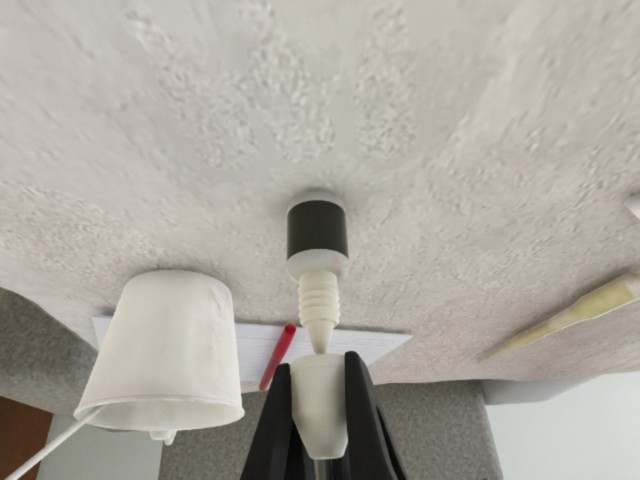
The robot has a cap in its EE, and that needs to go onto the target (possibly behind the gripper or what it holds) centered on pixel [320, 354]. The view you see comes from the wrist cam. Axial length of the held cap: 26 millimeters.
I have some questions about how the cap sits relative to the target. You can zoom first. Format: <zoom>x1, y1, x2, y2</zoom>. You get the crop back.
<zoom>210, 300, 370, 460</zoom>
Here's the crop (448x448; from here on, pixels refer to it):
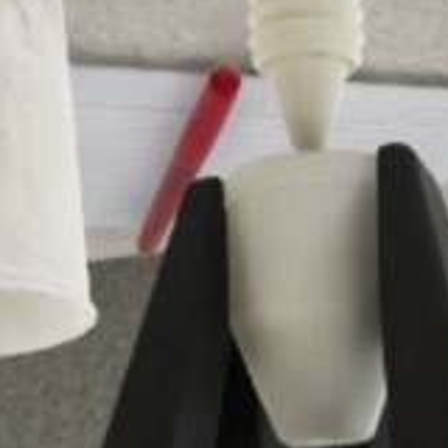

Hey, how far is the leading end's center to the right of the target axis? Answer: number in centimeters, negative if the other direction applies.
0.01

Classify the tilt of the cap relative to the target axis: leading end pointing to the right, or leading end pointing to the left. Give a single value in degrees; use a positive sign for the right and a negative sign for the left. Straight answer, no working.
0

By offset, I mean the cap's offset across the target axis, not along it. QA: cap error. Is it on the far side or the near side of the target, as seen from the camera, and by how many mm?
Near side, 1.7 mm

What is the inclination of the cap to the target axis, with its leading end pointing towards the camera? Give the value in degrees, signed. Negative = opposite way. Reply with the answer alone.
1

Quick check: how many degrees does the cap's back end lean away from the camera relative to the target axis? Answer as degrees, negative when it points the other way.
1

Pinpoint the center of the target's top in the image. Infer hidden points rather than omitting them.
[310, 151]

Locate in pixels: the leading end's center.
[312, 176]

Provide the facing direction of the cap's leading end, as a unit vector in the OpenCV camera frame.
[-0.05, -0.85, 0.53]

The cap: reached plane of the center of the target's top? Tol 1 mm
no

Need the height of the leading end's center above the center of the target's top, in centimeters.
0.32 cm

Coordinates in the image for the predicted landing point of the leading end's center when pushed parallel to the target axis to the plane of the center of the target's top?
[311, 146]

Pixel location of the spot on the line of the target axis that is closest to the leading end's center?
[312, 180]

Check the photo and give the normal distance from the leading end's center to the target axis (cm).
0.17 cm
